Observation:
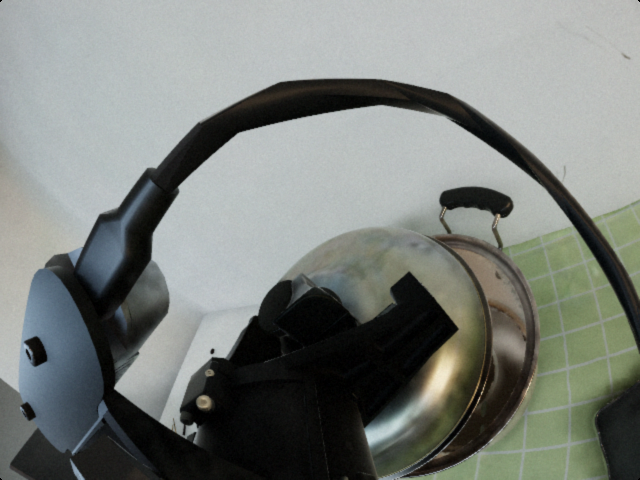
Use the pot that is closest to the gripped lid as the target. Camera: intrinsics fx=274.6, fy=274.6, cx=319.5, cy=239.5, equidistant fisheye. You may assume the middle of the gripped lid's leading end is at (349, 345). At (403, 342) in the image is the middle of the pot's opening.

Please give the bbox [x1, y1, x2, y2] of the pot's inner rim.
[311, 236, 535, 473]
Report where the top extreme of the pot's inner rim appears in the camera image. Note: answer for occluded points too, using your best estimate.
(457, 236)
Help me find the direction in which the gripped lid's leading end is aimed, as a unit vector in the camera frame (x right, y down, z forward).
[0.63, 0.56, 0.54]
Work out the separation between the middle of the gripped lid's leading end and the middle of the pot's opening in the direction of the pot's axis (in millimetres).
40.5
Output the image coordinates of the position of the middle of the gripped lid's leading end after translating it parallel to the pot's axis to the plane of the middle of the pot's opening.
(378, 360)
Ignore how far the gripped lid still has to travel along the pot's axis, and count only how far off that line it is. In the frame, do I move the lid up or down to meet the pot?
up
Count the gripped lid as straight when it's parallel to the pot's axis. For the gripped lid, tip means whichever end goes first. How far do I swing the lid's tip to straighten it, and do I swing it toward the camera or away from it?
7°, toward the camera
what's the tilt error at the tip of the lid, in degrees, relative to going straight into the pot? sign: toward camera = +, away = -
-7°
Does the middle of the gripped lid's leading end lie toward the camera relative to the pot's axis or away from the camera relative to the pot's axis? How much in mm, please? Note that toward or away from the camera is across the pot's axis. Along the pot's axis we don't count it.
13.0 mm away
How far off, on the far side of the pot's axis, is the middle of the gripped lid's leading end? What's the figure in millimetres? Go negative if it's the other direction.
13.0
